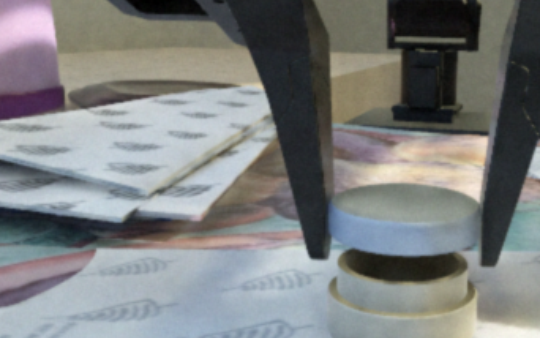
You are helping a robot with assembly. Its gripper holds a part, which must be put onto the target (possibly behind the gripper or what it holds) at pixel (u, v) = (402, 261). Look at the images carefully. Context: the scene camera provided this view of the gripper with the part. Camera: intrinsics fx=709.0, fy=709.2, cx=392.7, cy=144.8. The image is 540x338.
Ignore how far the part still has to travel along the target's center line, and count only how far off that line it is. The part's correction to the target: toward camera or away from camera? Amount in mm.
Toward camera, 3 mm.
